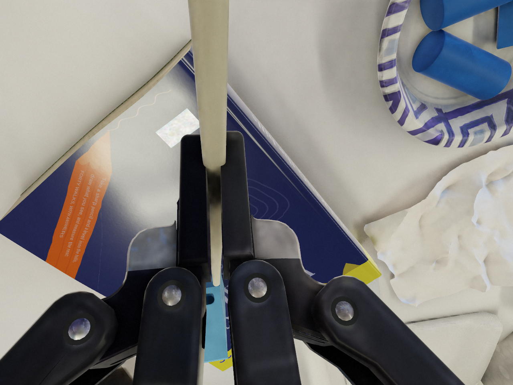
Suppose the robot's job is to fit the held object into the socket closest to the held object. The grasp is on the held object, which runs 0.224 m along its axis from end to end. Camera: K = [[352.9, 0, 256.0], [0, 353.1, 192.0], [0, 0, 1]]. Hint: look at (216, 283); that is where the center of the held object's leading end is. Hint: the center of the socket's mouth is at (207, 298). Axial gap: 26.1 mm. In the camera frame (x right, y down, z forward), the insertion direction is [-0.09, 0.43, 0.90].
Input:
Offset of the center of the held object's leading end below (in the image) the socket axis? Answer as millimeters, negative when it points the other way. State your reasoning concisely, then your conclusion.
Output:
Leading end at (216, 283), socket at (207, 298)
Gap along the axis ≈ 26.1 mm
Pushed straight in, it lands at (216, 291)
Its miss has a component of 7.3 px up in the image
Scale that way ≈ 1.51 px/mm
Offset = 7.3 / 1.51 = 4.8 mm
So: -4.8

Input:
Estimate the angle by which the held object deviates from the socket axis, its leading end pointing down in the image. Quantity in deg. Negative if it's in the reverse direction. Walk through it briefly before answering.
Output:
Leading end at (216, 283)
50 mm back along its center line: (215, 260)
If it were straight, that would be at (215, 263)
The difference has a component of 3.1 px up in the image
At about 2.0 px/mm, that's 3.1 / 2.0 = 1.6 mm
Its rear end leans asin(1.6 / 50) = 2° that way, so its leading end points down in the image
So: 2
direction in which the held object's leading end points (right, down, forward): [-0.09, 0.46, 0.88]
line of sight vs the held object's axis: 13 degrees
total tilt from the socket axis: 2 degrees
